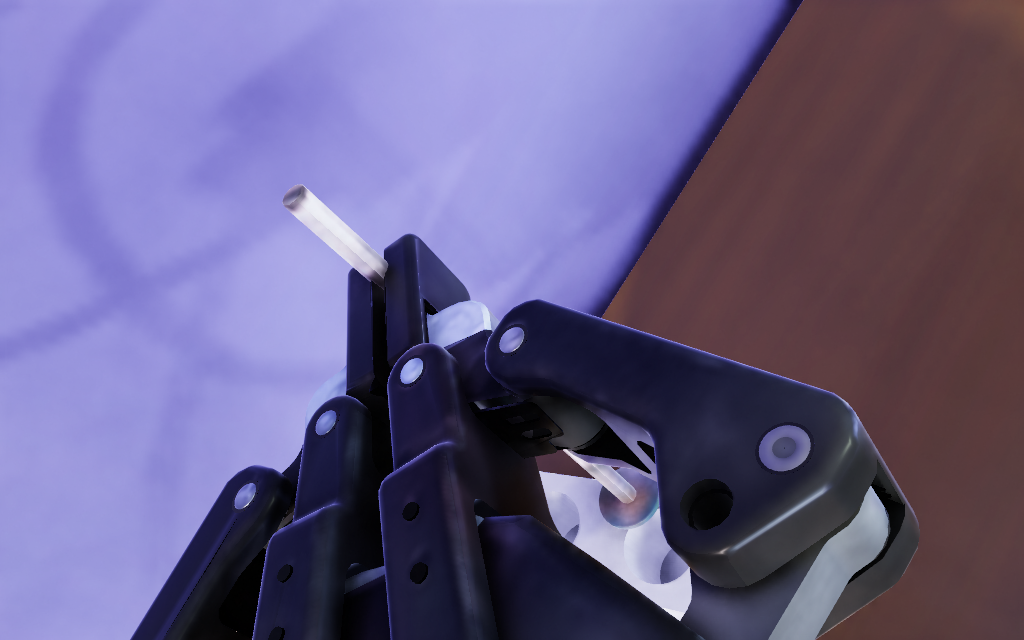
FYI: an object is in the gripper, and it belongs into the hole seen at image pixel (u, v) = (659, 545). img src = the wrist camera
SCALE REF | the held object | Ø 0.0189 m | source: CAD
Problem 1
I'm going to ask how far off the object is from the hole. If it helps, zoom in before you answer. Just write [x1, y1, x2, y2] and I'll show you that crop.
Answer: [540, 360, 770, 590]
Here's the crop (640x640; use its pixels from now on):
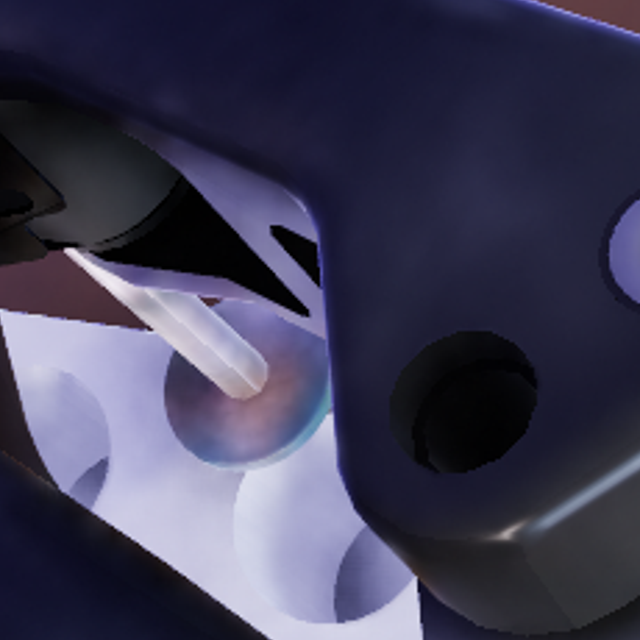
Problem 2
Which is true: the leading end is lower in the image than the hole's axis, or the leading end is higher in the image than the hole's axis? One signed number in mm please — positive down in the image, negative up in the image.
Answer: -12
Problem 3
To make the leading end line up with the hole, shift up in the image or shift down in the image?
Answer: down
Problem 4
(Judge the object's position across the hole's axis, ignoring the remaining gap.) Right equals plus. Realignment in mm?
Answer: 4 mm
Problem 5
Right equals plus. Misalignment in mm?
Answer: -4 mm
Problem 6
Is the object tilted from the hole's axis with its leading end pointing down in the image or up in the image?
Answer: down
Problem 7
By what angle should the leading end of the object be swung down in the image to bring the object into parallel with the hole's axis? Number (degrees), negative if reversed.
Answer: -4.1
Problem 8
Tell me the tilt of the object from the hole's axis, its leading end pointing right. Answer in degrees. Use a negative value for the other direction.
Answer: +3.3
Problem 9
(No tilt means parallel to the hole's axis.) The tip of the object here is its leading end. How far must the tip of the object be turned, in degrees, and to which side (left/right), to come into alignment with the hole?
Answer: 3.3 degrees, left
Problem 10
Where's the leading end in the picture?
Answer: (254,383)
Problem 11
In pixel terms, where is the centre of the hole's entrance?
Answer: (331,516)
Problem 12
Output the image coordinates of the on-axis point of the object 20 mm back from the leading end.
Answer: (161,300)
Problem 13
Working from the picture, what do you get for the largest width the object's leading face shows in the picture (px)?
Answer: 188 px
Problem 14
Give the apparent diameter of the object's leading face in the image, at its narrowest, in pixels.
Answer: 157 px
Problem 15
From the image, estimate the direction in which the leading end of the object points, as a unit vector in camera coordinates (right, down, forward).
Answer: [0.54, 0.53, 0.66]
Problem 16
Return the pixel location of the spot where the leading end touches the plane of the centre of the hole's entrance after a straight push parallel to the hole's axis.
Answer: (280,406)
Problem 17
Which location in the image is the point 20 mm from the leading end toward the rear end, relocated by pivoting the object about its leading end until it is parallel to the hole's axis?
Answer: (172,311)
